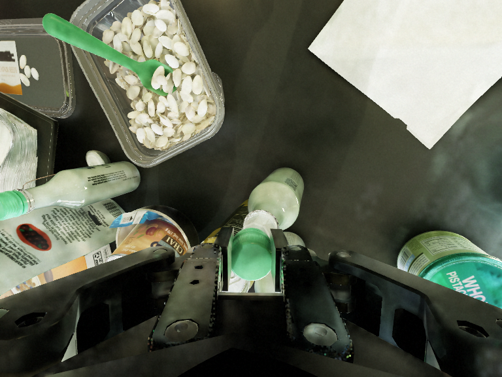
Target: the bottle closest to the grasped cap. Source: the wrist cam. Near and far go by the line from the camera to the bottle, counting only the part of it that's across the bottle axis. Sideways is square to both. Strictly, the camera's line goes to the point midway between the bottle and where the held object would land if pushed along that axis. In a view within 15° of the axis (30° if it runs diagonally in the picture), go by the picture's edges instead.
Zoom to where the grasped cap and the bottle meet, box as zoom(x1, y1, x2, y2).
zoom(190, 210, 290, 310)
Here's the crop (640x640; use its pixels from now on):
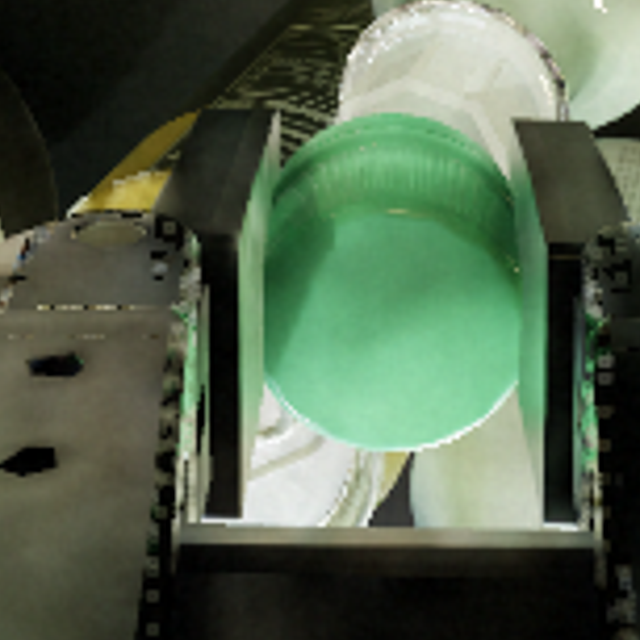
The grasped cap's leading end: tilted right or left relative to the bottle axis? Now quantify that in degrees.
Left, 13°
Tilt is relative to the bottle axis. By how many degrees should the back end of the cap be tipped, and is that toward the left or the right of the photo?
13°, toward the left.
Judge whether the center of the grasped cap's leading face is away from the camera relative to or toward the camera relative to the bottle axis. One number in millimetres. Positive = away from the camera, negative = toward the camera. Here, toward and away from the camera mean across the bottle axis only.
1.5
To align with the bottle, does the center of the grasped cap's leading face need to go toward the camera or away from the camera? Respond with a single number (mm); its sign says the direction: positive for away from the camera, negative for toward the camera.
-1.5
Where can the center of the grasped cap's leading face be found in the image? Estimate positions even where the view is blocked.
(392, 229)
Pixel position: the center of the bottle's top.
(416, 172)
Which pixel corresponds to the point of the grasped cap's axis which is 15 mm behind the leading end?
(390, 313)
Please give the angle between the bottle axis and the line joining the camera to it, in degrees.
29°
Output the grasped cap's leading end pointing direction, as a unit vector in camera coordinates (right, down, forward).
[0.01, -0.26, 0.97]
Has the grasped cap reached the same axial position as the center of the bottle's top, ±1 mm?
No
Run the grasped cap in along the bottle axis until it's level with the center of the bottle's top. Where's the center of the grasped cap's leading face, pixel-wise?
(416, 187)
